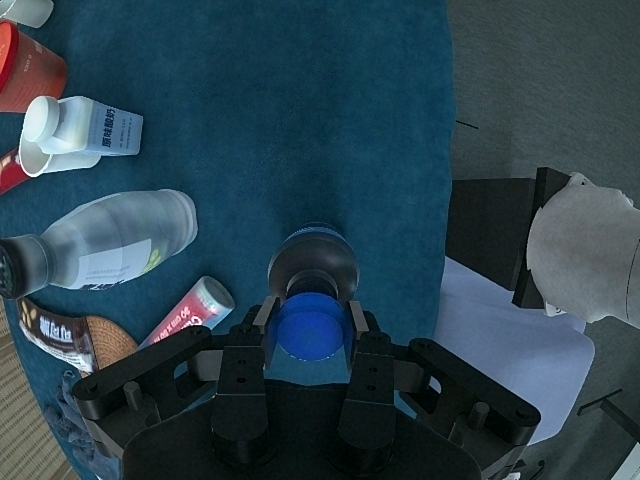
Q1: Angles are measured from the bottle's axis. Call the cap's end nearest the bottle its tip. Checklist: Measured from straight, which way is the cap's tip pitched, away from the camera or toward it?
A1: The tip is pitched 7° toward the camera.
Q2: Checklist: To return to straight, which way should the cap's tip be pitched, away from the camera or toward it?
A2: The tip should be pitched 7° away from the camera.
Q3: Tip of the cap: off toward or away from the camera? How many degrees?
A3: Toward, 7°
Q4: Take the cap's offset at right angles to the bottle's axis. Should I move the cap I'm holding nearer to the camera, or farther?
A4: I should move it nearer.
